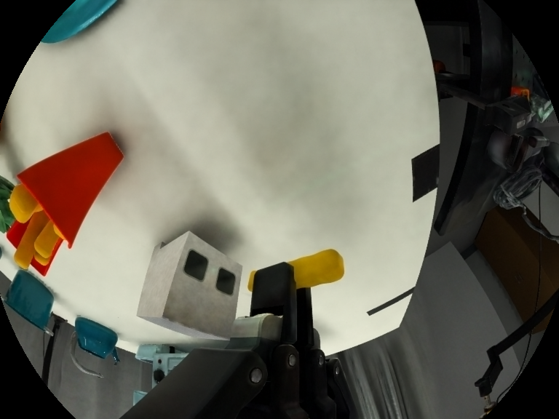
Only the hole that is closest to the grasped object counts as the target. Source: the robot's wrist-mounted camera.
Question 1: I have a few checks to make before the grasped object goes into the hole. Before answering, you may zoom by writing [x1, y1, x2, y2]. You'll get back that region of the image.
[160, 180, 330, 350]
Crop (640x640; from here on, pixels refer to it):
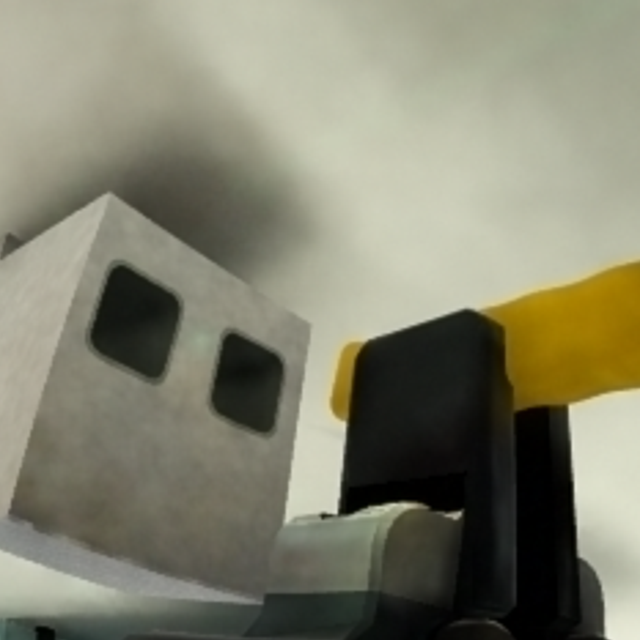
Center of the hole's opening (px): (249, 383)
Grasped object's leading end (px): (351, 391)
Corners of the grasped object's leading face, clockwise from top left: (334, 344), (378, 370), (367, 438), (320, 414)
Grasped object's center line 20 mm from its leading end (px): (458, 369)
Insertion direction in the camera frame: [-0.81, 0.39, 0.44]
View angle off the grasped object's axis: 47°
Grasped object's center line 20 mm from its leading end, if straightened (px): (460, 363)
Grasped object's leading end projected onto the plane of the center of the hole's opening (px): (243, 415)
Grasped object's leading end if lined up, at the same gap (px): (354, 355)
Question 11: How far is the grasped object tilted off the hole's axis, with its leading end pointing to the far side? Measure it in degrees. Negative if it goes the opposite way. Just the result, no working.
+3
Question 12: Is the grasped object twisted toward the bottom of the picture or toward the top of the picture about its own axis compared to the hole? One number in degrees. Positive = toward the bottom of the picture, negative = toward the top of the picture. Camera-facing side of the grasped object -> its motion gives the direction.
-2
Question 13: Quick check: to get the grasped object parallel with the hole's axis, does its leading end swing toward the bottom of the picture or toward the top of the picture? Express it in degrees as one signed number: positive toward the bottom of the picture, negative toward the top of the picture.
+2
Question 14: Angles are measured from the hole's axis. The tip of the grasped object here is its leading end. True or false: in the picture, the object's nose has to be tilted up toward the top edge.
False
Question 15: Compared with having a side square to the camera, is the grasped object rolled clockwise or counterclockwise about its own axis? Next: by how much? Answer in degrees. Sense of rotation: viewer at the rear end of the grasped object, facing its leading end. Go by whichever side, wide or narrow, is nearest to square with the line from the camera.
30° clockwise
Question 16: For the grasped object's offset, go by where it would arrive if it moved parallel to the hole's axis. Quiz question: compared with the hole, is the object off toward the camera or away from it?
Toward it
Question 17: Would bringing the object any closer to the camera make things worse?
Yes
